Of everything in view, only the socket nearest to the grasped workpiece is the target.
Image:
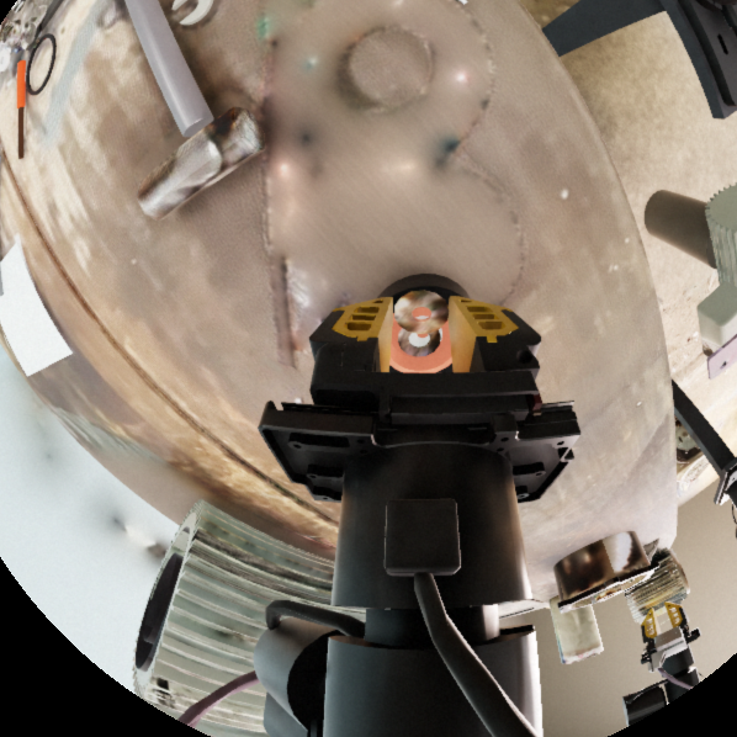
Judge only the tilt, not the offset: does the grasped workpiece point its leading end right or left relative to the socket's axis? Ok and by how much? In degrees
right, 2°

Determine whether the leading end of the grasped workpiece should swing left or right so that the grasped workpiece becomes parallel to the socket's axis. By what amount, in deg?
left, 2°

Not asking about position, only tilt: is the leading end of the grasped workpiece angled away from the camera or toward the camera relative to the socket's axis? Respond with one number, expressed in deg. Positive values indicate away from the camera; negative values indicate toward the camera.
-12

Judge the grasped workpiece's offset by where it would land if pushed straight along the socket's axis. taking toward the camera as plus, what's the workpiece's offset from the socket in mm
+22 mm

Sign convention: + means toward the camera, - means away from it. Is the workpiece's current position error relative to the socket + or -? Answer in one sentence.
The error is +.

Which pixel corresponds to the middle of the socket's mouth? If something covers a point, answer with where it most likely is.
[422, 341]

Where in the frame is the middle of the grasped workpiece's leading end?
[421, 311]

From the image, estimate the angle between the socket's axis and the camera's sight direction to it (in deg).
33°

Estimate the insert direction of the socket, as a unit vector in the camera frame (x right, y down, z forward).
[-0.01, -0.41, 0.91]

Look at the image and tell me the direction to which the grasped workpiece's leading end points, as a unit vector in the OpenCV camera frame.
[0.00, -0.60, 0.80]

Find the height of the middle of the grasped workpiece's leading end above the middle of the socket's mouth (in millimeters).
4 mm

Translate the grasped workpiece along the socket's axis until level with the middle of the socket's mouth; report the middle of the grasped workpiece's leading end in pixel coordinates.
[421, 308]
